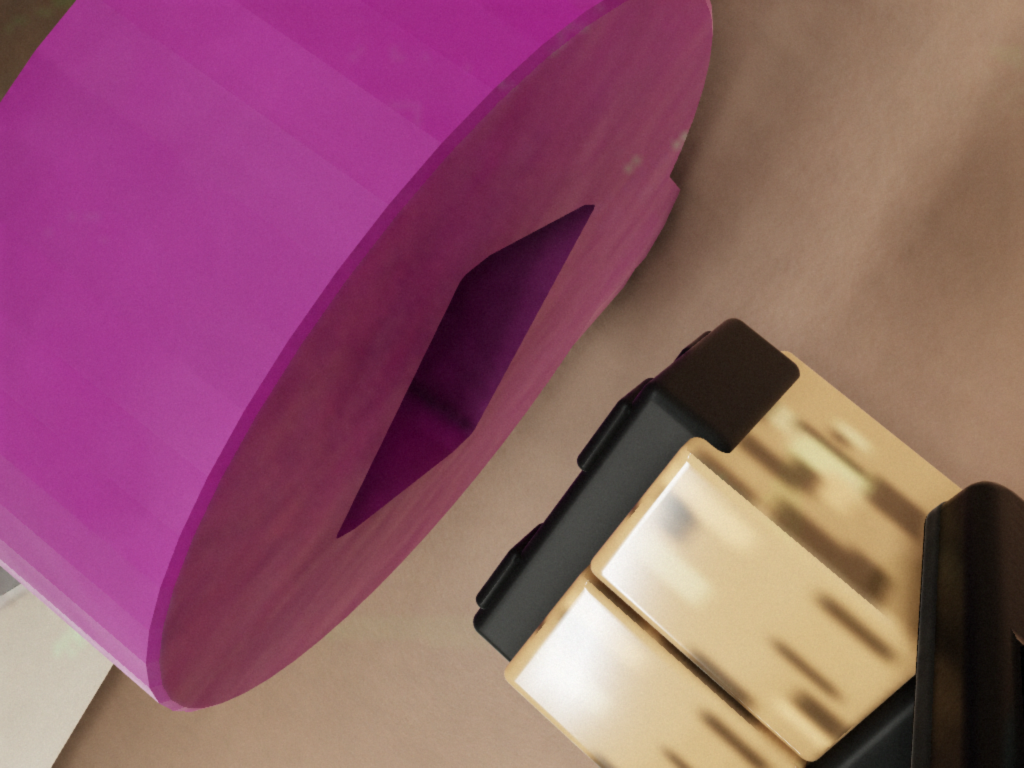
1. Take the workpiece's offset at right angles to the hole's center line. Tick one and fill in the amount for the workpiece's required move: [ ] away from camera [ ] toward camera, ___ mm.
Away from camera, 3.0 mm
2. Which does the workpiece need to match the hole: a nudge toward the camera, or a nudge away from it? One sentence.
It needs a nudge away from the camera.
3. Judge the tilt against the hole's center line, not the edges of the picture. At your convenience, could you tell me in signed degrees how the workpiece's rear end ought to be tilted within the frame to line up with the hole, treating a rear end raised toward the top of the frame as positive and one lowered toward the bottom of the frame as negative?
+4.3°
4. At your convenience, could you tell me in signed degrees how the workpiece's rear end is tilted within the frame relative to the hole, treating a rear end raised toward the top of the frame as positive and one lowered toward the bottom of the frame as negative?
-4.3°
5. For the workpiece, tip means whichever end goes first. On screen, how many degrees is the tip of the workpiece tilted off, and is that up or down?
4.3°, up
